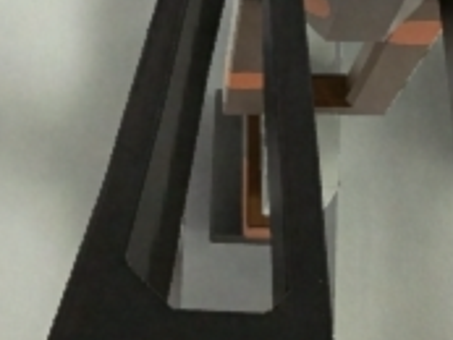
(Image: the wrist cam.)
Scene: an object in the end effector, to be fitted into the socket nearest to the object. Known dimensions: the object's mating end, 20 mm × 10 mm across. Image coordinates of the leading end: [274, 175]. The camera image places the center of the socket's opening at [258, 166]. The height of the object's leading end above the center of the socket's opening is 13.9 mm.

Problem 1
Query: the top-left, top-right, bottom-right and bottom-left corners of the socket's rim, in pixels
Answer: [215, 88], [307, 92], [302, 246], [208, 242]

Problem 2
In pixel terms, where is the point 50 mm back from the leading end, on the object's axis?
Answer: [298, 113]

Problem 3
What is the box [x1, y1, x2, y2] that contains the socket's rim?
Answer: [208, 88, 307, 246]

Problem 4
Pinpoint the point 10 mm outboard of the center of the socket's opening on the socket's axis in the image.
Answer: [261, 167]

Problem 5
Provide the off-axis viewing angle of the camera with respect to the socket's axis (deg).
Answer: 3 degrees

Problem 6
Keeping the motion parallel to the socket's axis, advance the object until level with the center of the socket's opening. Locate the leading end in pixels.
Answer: [269, 174]

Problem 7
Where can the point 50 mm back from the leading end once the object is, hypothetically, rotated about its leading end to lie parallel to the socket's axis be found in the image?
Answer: [295, 182]

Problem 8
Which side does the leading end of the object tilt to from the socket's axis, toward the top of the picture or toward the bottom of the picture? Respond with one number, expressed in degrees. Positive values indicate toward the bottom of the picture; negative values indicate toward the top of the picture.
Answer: 10

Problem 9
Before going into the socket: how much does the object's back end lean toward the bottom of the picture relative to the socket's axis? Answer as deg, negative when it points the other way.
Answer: -10

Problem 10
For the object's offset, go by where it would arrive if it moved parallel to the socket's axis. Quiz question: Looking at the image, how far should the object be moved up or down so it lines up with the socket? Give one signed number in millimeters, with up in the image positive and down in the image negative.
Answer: +1.2 mm

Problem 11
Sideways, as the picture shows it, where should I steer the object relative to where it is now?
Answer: Further left

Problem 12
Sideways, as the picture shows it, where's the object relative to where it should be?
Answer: Too far right

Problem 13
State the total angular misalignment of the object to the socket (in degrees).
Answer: 10 degrees
